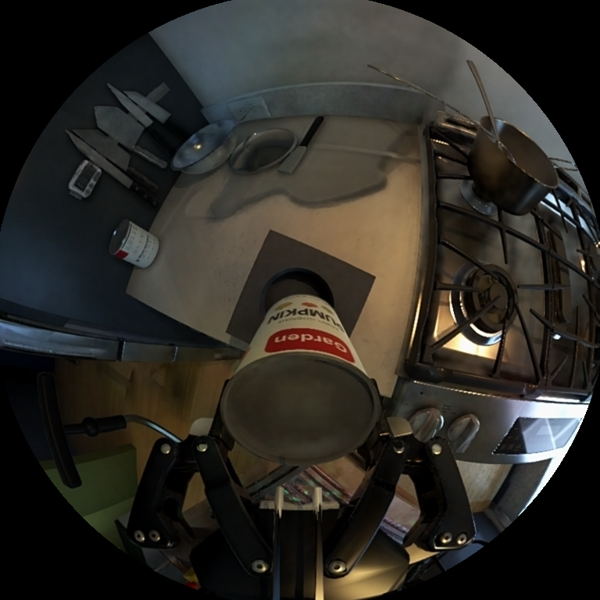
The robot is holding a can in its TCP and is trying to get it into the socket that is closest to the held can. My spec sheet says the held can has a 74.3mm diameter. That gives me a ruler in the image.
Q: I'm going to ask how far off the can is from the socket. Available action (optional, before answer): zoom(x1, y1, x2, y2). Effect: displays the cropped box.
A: zoom(200, 200, 450, 450)
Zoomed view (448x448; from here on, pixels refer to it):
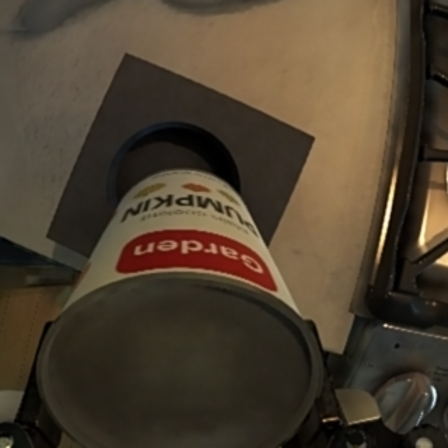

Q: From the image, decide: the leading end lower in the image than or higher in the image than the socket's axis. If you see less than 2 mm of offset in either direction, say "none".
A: lower

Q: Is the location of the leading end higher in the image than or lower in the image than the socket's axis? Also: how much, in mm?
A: 24.3 mm lower

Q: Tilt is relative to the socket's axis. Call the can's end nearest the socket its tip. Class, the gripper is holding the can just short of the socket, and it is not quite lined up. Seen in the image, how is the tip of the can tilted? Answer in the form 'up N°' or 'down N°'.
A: up 11.6°

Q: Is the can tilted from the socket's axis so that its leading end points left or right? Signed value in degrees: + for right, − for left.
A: 0.4

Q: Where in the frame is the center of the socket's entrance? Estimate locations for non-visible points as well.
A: [173, 189]

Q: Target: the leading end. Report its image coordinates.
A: [181, 238]

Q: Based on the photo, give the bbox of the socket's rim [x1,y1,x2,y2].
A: [106, 121, 240, 255]

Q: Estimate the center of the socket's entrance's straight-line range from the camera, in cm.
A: 21.0 cm

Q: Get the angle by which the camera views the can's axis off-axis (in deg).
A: 22.1

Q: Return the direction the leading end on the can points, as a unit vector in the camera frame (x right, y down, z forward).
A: [0.01, -0.23, 0.97]

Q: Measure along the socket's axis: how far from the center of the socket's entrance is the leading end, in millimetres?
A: Hard to tell from nearly end-on: roughly 0 to 21 mm. A side view would settle it.

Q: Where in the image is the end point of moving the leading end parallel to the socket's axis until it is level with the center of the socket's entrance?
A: [181, 232]
